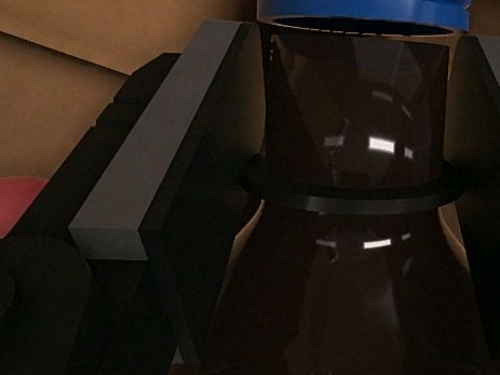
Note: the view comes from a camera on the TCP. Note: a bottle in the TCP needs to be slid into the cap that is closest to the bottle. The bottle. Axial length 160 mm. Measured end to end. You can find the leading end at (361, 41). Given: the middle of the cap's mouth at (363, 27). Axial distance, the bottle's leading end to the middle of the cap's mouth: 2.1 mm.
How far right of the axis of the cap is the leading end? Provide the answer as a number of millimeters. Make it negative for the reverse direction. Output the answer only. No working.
-0.1
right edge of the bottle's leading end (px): (448, 47)
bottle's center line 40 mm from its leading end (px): (345, 315)
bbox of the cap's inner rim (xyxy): [273, 17, 453, 35]
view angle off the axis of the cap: 86°
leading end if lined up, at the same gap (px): (362, 41)
